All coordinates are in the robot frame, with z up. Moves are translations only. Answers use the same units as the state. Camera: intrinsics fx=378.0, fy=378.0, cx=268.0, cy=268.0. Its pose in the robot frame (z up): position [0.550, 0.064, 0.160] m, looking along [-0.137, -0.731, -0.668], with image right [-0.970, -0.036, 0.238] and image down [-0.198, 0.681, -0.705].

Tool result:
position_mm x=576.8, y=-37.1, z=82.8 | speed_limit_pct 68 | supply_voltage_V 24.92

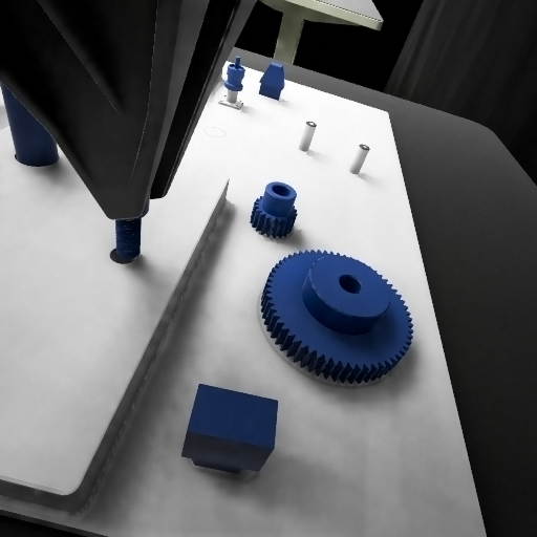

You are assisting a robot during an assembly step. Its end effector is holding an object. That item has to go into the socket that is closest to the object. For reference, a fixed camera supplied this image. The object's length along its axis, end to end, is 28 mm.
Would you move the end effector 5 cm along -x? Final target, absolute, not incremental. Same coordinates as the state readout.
x=526.8, y=-37.1, z=82.8
